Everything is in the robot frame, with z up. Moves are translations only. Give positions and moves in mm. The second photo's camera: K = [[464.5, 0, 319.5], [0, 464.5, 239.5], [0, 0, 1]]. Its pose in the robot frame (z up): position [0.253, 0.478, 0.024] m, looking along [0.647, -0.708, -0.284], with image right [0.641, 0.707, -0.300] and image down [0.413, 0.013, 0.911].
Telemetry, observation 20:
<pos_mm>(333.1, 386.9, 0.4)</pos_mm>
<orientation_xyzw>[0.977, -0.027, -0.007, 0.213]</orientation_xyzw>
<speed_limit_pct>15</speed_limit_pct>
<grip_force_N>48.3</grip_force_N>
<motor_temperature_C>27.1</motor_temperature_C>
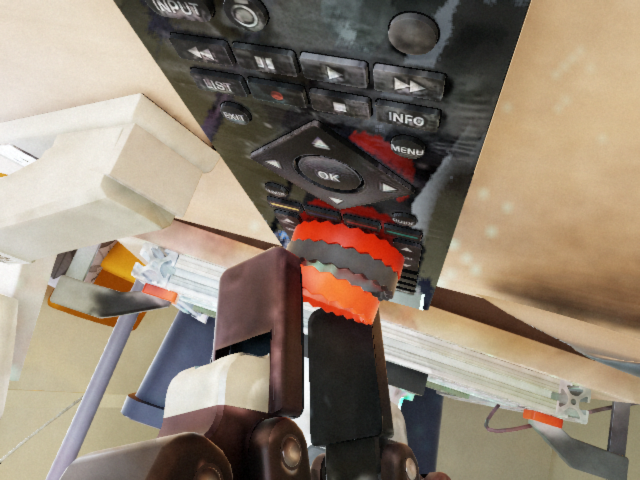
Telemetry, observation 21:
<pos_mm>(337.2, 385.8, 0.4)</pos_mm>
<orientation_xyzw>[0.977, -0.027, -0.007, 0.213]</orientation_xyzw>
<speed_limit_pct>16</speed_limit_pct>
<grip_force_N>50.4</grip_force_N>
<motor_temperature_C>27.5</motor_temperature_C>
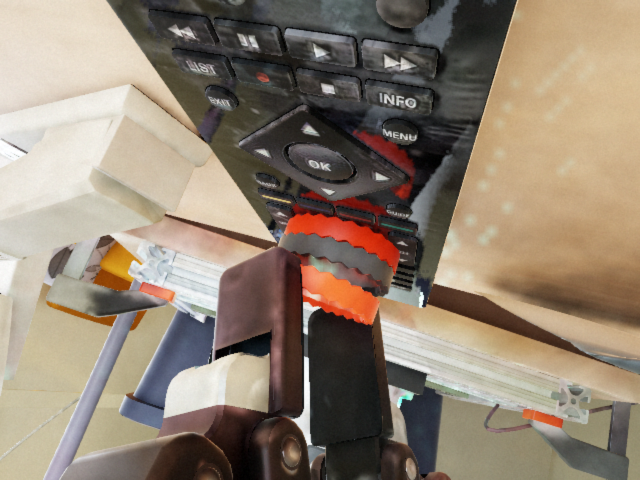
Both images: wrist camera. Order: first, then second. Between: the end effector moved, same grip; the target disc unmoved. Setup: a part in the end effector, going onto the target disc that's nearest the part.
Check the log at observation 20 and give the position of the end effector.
(333.1, 386.9, 0.4)
